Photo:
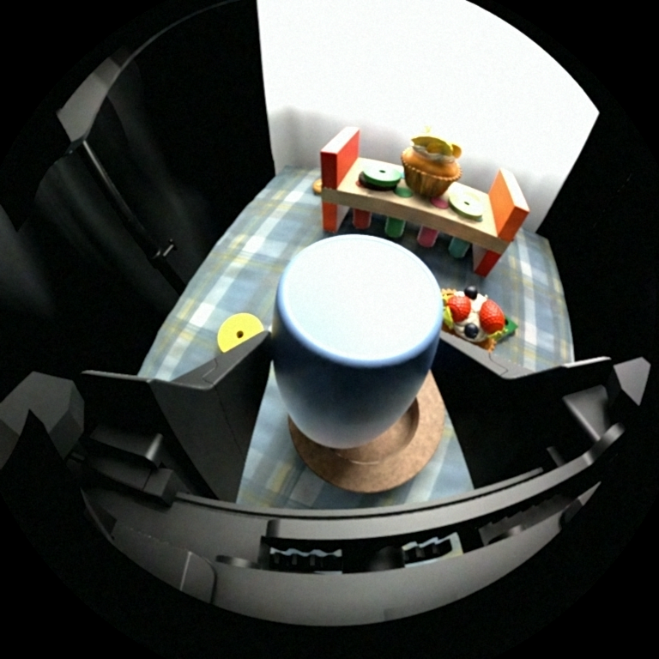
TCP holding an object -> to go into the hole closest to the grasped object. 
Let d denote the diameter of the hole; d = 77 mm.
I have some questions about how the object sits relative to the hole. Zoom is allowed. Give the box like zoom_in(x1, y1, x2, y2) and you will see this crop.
zoom_in(190, 200, 520, 530)
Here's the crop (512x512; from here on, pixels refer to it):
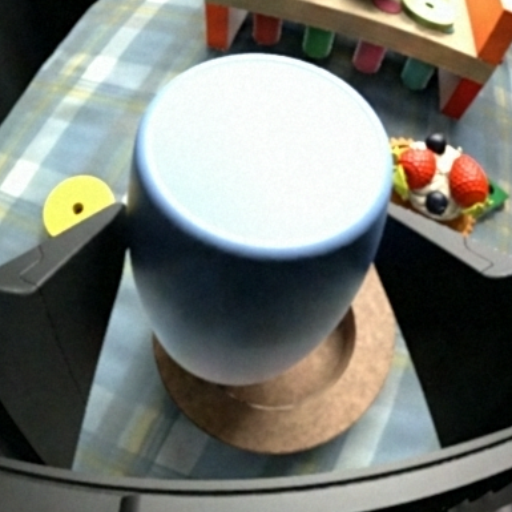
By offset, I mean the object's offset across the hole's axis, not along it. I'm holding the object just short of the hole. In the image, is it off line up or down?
up
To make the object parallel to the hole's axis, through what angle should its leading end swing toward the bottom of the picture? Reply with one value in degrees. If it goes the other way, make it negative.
-4
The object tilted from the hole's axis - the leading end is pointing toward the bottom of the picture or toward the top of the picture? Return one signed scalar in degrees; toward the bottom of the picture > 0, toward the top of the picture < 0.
4
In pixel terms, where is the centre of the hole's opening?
[278, 329]
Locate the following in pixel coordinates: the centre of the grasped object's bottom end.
[237, 296]
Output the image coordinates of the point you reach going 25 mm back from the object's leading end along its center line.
[241, 277]
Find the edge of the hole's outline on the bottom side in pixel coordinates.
[281, 409]
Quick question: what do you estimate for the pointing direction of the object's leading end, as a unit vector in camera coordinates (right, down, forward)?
[-0.01, 0.51, 0.86]
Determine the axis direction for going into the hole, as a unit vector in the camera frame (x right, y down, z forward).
[0.01, 0.44, 0.90]
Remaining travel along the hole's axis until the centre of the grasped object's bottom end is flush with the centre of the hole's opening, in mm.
Unclear when looking along the axis: probably 6 to 26 mm. A side view would settle it.
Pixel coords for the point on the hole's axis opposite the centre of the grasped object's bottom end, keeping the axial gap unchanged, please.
[285, 322]
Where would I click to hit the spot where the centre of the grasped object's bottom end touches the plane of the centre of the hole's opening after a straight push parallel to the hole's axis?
[236, 305]
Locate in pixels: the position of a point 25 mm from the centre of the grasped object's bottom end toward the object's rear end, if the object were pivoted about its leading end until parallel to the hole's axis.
[240, 282]
